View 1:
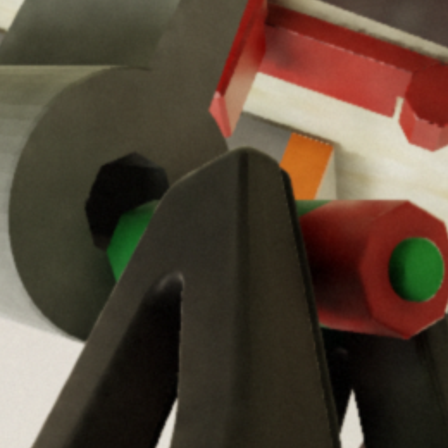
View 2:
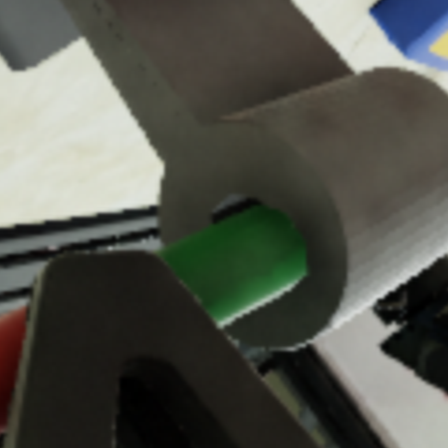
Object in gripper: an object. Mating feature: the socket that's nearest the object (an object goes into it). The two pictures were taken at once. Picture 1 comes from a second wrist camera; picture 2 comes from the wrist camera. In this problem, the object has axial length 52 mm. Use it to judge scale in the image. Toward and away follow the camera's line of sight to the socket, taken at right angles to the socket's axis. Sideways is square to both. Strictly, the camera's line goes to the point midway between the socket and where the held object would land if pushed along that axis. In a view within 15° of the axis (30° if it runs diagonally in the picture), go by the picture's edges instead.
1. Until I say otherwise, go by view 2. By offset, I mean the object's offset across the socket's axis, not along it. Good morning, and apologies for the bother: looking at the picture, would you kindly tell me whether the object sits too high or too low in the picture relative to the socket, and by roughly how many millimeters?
Too low, by 2.8 mm
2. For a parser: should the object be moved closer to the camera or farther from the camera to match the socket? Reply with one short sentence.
It should be moved farther from the camera.
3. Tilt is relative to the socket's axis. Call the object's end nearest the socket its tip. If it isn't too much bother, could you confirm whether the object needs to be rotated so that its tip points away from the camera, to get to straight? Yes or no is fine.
Yes
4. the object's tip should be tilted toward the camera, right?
no
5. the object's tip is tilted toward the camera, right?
yes
